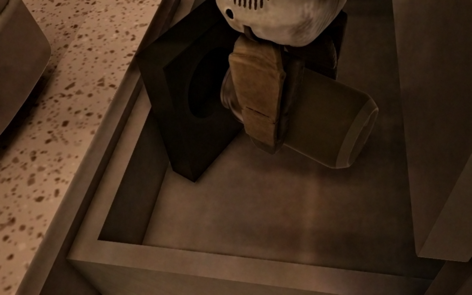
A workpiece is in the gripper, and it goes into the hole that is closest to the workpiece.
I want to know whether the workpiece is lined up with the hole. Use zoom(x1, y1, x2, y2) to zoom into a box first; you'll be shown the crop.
zoom(180, 0, 470, 290)
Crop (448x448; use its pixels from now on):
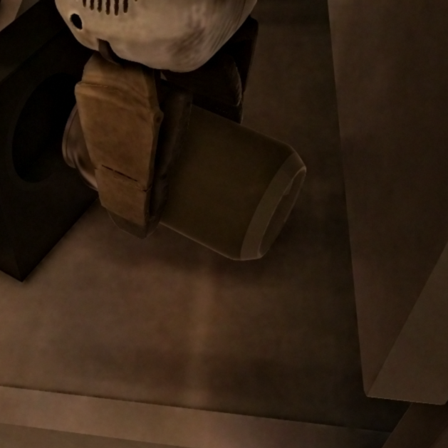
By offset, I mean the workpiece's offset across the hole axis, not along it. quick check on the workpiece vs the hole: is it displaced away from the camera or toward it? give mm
toward the camera, 1.9 mm
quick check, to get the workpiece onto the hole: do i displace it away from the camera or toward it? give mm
away from the camera, 1.9 mm
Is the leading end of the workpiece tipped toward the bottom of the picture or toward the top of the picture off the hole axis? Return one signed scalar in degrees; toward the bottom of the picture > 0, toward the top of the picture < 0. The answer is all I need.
-3
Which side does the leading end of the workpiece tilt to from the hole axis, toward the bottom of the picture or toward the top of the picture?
Up
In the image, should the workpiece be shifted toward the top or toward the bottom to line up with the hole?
Toward the bottom
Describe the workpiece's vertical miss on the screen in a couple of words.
Too far up
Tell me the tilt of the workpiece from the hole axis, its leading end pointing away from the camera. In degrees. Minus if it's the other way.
-2
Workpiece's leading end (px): [89, 123]
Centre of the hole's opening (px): [49, 129]
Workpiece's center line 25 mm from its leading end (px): [124, 140]
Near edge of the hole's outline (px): [18, 117]
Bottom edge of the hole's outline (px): [28, 182]
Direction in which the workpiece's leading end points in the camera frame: [-0.81, -0.44, 0.39]
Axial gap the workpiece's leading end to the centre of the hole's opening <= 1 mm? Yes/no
No
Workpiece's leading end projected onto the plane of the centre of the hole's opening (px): [55, 110]
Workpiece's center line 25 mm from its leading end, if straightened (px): [125, 138]
